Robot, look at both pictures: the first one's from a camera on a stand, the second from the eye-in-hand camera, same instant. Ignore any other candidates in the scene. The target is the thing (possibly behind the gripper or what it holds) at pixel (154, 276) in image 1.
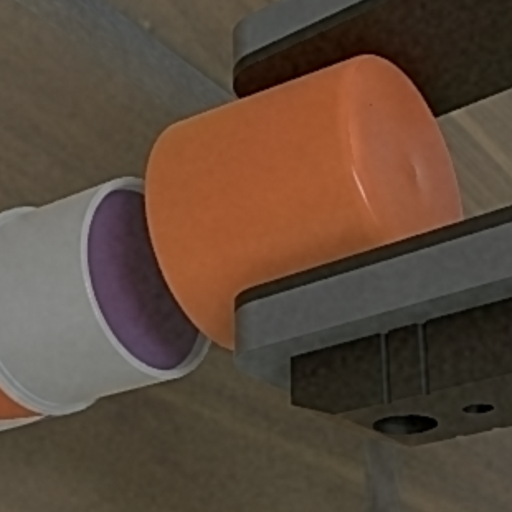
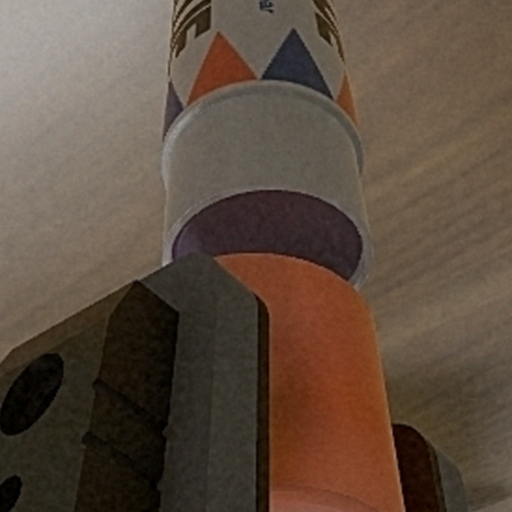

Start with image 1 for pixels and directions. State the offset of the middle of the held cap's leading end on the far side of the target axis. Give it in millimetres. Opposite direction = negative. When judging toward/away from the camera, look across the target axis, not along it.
-1.2
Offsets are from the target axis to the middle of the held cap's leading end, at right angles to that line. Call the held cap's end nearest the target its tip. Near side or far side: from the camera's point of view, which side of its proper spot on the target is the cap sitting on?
Near side
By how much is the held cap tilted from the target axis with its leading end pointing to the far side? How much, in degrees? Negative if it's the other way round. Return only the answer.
-2
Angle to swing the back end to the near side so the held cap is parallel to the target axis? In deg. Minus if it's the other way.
+2
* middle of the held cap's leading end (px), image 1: (219,235)
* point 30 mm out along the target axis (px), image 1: (369,209)
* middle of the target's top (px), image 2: (267,263)
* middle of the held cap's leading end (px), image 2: (249,343)
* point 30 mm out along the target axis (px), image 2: (281,504)
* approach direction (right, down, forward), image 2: [-0.05, -0.64, 0.77]
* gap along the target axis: 11.4 mm
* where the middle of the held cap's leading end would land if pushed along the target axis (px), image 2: (246,265)
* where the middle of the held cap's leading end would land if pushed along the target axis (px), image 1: (142,260)
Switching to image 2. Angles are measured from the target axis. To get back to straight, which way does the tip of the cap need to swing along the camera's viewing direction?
Toward the camera
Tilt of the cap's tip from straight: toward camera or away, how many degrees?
Away, 2°
